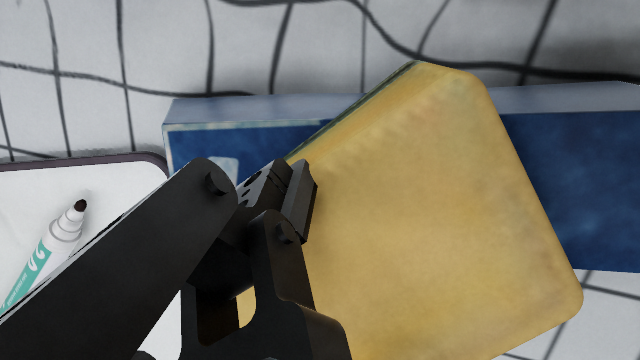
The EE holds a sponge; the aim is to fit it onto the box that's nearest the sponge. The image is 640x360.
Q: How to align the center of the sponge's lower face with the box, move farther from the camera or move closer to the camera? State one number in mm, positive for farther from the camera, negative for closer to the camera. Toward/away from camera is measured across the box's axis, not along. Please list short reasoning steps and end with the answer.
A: Leading end at (353, 233), box at (403, 192)
Gap along the axis ≈ 8.8 mm
Pushed straight on, it lands at (357, 220)
Its miss has a component of 39.2 px farther from the camera
Scale that way ≈ 2.45 px/mm
Offset = 39.2 / 2.45 = 16.0 mm
Answer: -16.0

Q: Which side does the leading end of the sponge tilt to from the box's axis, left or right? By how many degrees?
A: left, 1°

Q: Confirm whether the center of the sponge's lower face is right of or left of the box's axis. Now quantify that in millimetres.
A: left, 13.2 mm

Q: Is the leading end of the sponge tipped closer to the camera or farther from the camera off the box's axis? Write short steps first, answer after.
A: If it were straight, the sponge would be seen about 33° from end-on
It's seen about 26° from end-on
Its back end leans 33 - 26 = 7° closer to the camera, so its leading end points farther from the camera
Answer: farther
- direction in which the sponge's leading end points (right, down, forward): [0.20, -0.32, 0.93]
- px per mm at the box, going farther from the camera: 2.6
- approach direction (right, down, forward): [0.24, -0.41, 0.88]
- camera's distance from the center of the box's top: 16.5 cm
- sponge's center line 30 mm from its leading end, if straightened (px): (335, 285)
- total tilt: 6°
